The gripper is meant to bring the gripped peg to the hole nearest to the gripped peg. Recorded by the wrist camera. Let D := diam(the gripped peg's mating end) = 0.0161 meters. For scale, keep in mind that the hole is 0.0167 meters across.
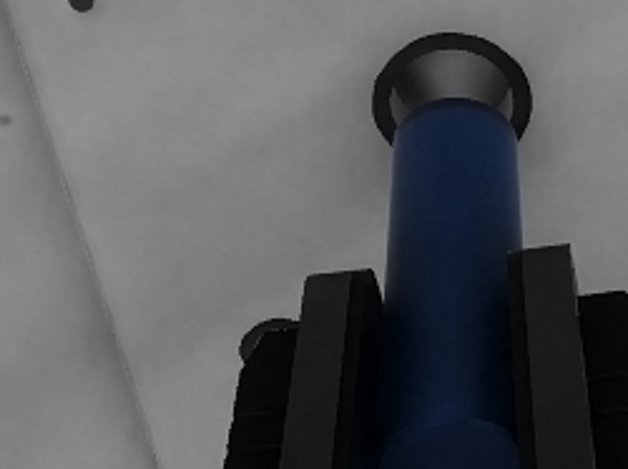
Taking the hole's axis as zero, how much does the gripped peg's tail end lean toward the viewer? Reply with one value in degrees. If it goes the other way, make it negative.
-9
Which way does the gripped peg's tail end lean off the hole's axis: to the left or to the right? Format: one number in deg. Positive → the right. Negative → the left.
0
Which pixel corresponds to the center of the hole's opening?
(451, 103)
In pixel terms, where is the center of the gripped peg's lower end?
(455, 143)
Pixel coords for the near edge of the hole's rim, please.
(451, 49)
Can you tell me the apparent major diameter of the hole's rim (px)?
124 px
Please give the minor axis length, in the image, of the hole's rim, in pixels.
107 px
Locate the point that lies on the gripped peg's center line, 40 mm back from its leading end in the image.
(452, 391)
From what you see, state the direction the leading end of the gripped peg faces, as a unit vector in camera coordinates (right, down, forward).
[0.02, -0.54, 0.84]
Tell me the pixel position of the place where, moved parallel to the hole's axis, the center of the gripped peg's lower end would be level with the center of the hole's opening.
(455, 101)
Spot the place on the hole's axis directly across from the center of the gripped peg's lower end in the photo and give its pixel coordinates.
(451, 146)
